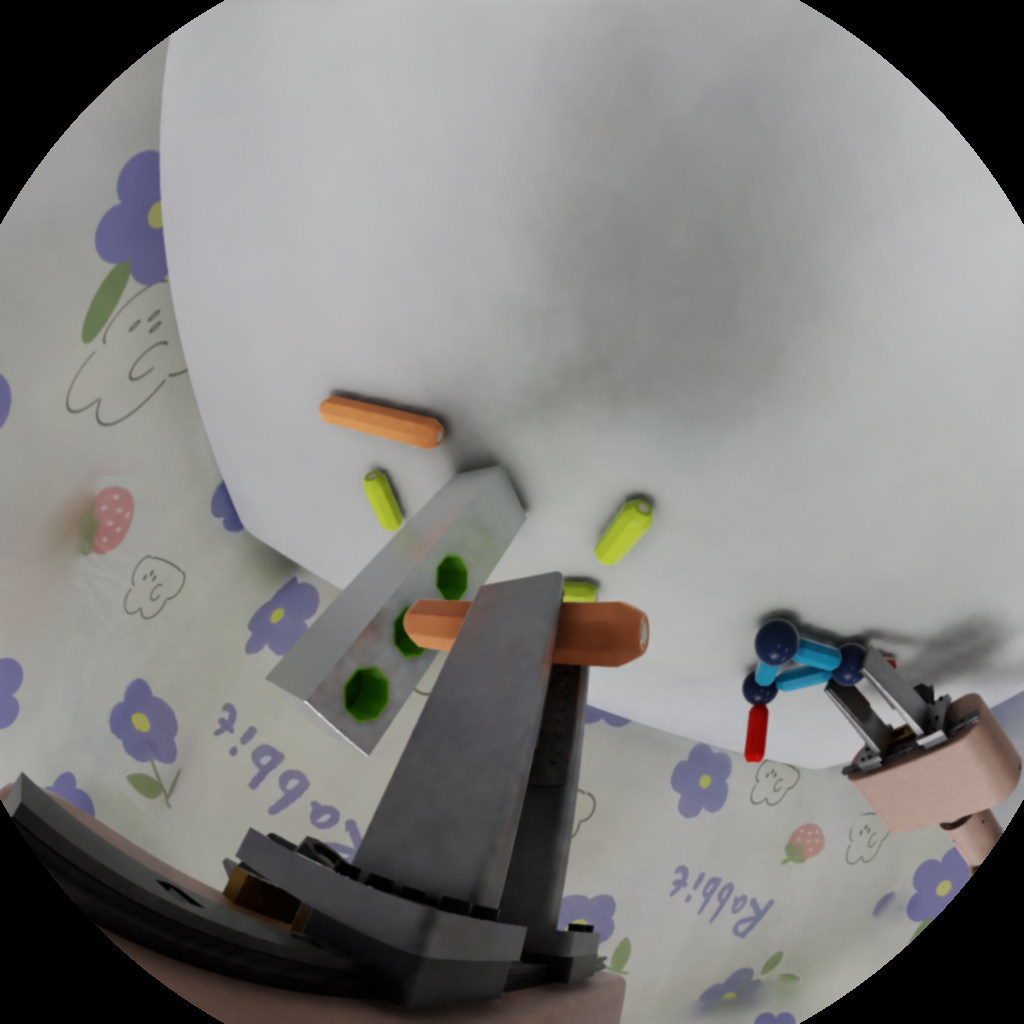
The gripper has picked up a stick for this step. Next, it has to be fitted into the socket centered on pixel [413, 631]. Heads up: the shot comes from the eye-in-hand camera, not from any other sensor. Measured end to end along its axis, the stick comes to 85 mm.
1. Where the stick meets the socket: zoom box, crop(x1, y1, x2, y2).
crop(310, 510, 480, 680)
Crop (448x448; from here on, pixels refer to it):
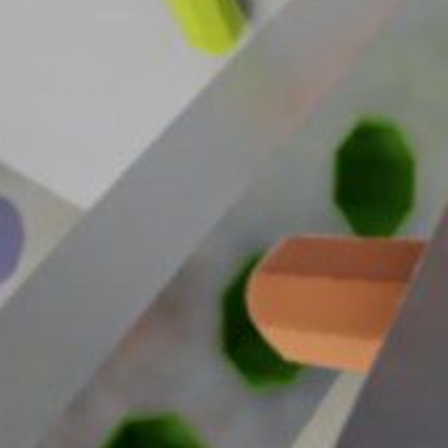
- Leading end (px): (274, 294)
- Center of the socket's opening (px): (272, 321)
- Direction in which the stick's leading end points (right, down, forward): [-0.83, 0.11, 0.55]
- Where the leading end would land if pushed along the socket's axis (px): (212, 286)
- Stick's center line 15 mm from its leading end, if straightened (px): (351, 302)
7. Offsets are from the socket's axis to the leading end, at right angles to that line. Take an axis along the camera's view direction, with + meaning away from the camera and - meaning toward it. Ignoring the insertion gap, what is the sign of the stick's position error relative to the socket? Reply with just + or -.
-
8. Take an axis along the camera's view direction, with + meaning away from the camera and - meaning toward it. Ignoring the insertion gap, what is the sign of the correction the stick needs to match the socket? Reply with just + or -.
+
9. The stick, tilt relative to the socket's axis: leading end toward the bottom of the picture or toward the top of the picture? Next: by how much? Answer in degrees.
0 degrees
